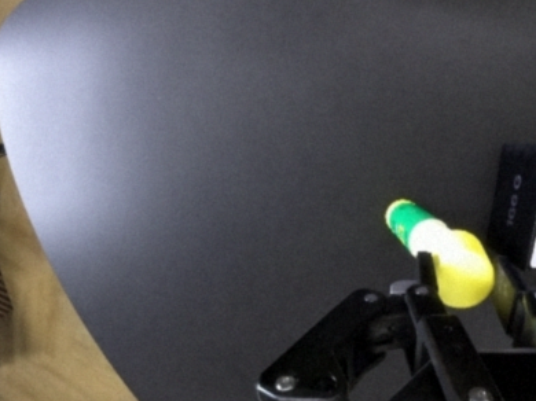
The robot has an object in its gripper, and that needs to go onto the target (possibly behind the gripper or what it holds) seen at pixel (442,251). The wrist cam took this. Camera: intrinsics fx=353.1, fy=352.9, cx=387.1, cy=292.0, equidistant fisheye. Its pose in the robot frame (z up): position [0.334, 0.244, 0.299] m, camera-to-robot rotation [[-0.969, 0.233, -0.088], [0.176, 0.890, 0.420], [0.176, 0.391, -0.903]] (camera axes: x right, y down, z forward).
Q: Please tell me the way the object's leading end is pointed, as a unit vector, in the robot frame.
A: [-0.22, -0.07, -0.97]

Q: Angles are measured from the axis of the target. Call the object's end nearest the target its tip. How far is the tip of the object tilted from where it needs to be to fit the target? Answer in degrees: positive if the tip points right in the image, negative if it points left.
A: +12.0°

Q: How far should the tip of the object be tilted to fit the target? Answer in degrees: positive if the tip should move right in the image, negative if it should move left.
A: -12.0°

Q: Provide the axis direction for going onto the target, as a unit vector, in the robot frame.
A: [0.00, 0.00, -1.00]

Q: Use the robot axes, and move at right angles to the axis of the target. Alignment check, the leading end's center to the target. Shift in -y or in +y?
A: +y

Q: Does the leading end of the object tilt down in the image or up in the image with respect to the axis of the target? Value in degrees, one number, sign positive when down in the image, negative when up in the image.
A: -6.0

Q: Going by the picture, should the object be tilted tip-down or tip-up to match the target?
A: tip-down

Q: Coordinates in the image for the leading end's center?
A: (455, 256)

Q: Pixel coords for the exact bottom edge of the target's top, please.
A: (441, 271)

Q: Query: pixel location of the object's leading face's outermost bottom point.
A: (453, 282)

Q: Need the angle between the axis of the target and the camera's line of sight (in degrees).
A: 25.3°

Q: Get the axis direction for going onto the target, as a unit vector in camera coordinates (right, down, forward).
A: [-0.18, -0.39, 0.90]

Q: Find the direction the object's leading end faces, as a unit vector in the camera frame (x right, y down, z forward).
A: [0.03, -0.49, 0.87]

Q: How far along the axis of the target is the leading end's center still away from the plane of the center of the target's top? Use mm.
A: 19.3 mm

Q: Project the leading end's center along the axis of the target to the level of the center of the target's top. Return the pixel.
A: (444, 247)

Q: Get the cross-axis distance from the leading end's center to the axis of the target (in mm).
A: 3.1 mm
